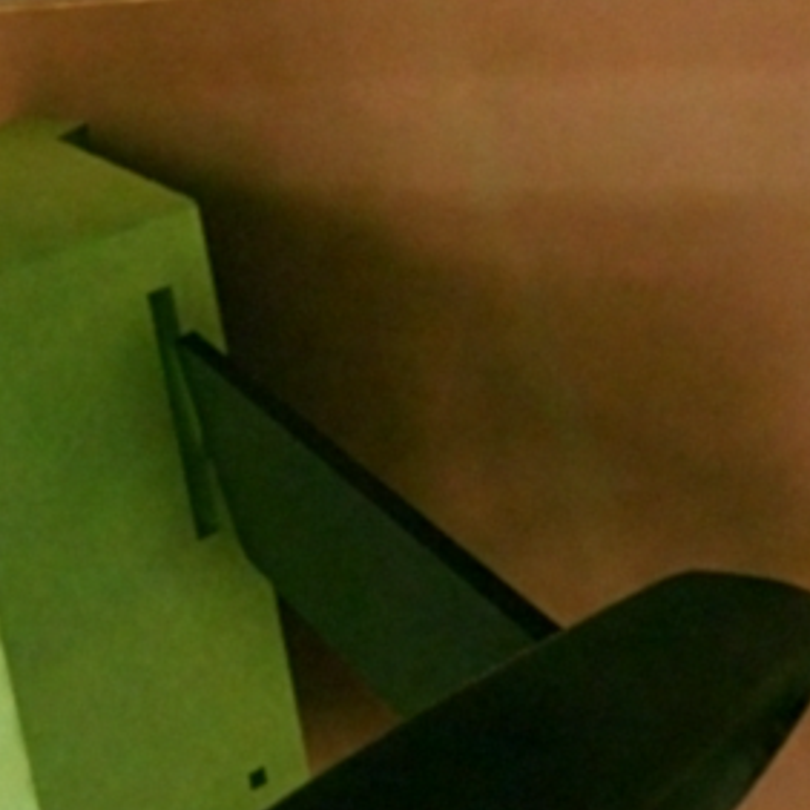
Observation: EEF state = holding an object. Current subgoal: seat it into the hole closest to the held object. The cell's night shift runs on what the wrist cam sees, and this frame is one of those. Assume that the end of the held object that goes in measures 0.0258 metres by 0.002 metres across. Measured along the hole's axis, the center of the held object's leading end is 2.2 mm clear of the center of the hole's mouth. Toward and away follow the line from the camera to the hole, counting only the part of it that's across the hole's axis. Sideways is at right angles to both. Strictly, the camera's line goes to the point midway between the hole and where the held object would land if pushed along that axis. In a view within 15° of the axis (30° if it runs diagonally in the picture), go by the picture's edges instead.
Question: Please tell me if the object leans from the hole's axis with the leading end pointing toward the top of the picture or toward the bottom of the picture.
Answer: up
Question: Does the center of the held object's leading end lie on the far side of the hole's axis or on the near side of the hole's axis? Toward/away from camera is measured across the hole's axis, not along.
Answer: far side
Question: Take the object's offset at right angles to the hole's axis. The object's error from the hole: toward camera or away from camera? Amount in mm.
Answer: Away from camera, 3.3 mm.
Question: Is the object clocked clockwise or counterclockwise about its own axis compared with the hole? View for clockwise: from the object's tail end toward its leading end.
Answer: counterclockwise
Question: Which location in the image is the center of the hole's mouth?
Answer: (184, 414)
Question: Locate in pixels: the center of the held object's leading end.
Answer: (215, 441)
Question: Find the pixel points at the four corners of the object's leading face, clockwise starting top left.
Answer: (168, 333), (186, 324), (260, 545), (242, 555)
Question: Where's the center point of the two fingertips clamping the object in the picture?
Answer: (779, 779)
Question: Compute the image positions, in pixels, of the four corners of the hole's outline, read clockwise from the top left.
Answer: (147, 293), (170, 285), (220, 531), (197, 541)
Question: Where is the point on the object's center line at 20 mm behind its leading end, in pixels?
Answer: (310, 529)
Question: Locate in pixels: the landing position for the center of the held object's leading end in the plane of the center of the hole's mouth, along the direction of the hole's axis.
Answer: (204, 434)
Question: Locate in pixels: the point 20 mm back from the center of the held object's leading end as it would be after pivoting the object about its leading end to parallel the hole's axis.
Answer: (321, 516)
